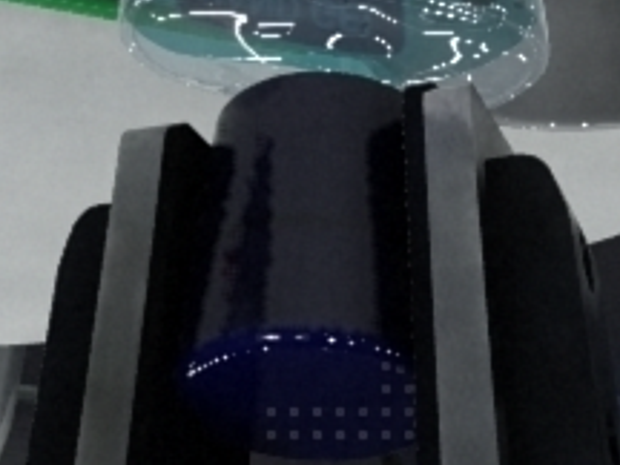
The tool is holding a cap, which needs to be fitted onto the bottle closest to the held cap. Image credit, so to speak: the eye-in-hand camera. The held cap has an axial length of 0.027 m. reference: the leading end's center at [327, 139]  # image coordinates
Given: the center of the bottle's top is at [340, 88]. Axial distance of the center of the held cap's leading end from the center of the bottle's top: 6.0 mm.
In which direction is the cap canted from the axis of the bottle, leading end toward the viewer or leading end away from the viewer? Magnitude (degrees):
10° away
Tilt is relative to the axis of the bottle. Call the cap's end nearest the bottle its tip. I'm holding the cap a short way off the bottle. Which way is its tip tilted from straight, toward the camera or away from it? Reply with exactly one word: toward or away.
away
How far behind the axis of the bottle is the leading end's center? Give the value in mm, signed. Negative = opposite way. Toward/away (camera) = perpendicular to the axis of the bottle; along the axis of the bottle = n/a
-0.5
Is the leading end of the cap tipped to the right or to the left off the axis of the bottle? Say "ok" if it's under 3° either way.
right
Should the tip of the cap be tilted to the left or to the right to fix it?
The tip should be tilted to the left.
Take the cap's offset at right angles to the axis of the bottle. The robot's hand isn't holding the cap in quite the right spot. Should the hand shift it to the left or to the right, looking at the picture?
It should shift it to the right.
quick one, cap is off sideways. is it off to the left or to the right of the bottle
to the left
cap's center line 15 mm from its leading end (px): [318, 277]
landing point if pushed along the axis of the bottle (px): [326, 86]
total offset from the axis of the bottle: 1.6 mm
